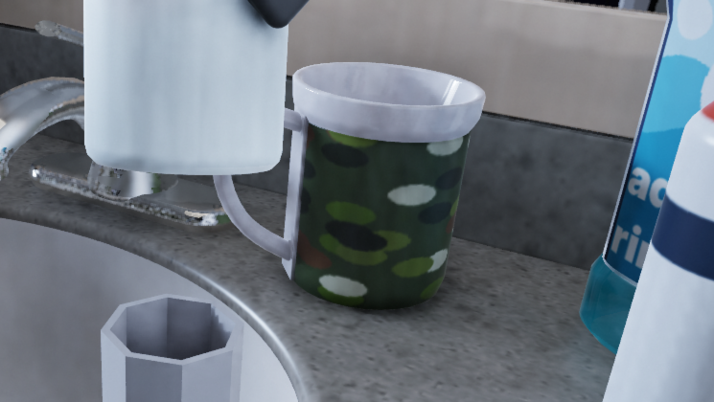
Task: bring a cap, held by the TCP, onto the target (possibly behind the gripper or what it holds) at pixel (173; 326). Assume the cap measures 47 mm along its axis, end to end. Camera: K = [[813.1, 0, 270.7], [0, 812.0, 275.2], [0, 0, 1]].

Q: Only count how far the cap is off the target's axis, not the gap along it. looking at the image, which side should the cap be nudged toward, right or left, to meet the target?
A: left
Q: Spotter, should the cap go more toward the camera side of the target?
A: No
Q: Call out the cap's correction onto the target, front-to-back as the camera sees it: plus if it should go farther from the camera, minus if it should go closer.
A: +2 mm
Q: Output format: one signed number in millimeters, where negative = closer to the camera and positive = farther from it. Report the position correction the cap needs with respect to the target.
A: 2
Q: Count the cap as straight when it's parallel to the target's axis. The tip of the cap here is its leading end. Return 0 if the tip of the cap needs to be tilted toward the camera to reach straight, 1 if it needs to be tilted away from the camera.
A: 1
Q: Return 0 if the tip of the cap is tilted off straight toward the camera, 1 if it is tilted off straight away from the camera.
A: 0
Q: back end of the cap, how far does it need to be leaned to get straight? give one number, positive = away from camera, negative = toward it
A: -13°
